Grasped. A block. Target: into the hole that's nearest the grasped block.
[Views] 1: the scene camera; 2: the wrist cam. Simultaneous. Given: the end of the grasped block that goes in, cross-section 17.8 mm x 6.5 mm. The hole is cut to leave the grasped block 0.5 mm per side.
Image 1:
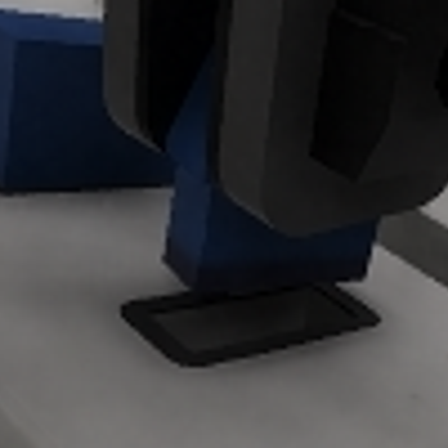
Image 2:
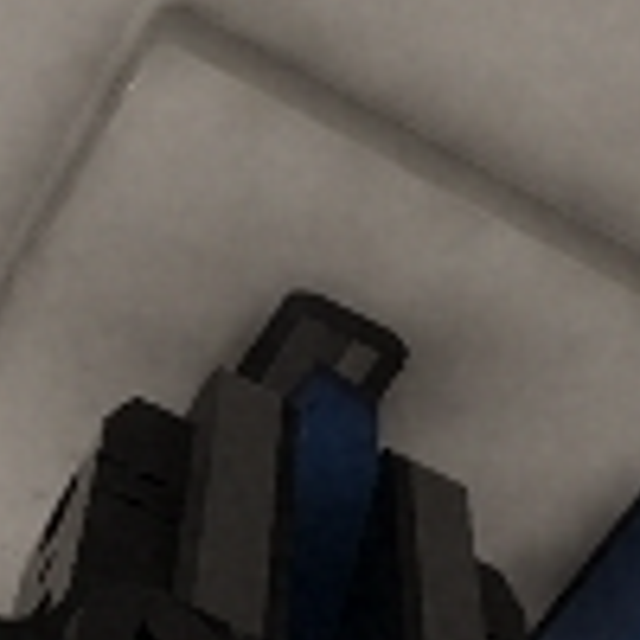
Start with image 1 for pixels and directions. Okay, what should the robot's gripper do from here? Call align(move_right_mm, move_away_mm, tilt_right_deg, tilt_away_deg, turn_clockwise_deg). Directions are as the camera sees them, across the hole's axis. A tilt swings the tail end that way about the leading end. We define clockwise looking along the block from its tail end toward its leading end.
align(0.0, -0.5, 1, -1, -8)

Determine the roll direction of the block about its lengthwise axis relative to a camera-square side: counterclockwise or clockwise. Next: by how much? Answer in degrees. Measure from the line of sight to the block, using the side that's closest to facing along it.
34° counterclockwise
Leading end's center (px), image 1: (268, 271)
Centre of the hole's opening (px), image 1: (259, 313)
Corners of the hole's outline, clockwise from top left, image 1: (144, 311), (312, 282), (360, 316), (192, 353)
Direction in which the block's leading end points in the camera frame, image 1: [-0.26, 0.90, 0.36]
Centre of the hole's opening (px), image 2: (287, 417)
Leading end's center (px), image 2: (285, 450)
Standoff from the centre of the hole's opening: 4 mm
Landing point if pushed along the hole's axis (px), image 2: (289, 422)
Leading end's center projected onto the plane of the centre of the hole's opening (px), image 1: (260, 311)
